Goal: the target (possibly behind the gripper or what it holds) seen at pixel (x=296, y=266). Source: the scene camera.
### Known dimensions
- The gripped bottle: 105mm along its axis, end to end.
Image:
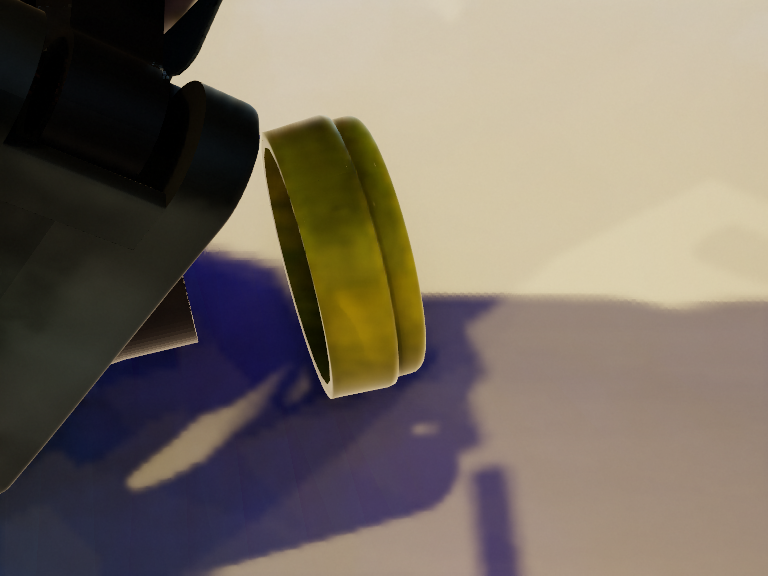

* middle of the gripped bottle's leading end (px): [175, 242]
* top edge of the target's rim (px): [265, 147]
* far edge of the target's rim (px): [285, 266]
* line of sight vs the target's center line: 85 degrees
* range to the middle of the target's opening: 18.9 cm
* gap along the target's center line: 15.5 mm
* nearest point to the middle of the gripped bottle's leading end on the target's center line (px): [189, 294]
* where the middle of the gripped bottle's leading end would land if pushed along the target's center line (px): [275, 217]
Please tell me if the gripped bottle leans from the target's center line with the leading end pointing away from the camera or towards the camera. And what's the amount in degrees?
1 degree towards
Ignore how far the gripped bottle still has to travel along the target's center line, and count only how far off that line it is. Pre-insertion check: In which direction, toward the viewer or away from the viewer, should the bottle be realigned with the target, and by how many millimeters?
Toward the viewer, 12.9 mm
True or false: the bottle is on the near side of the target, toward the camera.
False
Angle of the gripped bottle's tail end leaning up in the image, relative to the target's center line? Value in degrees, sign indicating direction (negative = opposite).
1
